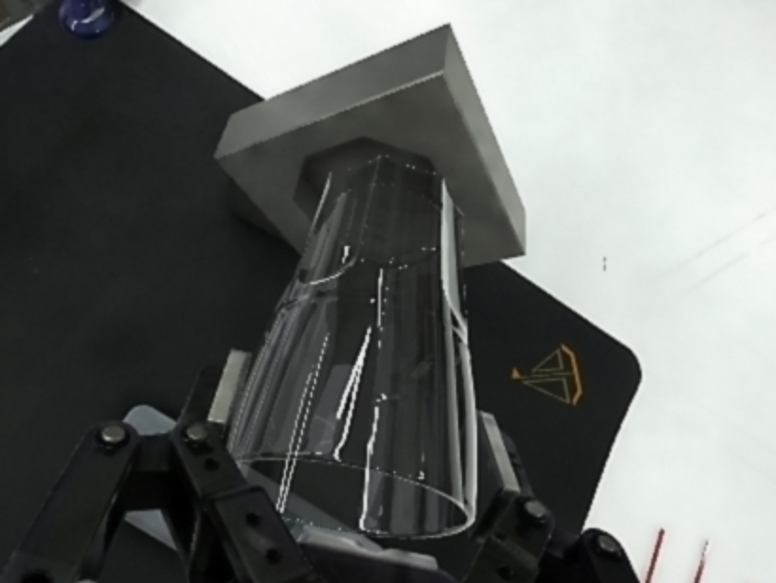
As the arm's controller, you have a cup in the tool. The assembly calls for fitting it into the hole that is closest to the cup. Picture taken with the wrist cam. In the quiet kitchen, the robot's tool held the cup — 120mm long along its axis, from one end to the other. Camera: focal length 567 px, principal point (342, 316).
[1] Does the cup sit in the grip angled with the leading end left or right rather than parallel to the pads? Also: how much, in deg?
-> 1° right

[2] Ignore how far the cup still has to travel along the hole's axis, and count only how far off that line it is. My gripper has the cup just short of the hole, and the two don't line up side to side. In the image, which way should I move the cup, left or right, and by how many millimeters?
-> Left, 7.7 mm

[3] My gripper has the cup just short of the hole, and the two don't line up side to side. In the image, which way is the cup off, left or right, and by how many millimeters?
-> Right, 7.7 mm

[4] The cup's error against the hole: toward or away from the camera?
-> Away
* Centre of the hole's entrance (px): (371, 201)
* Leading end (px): (388, 210)
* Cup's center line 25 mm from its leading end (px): (380, 257)
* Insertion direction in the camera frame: [0.16, -0.84, 0.53]
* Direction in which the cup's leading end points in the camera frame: [0.17, -0.83, 0.53]
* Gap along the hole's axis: 0.6 mm
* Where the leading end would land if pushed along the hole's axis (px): (388, 209)
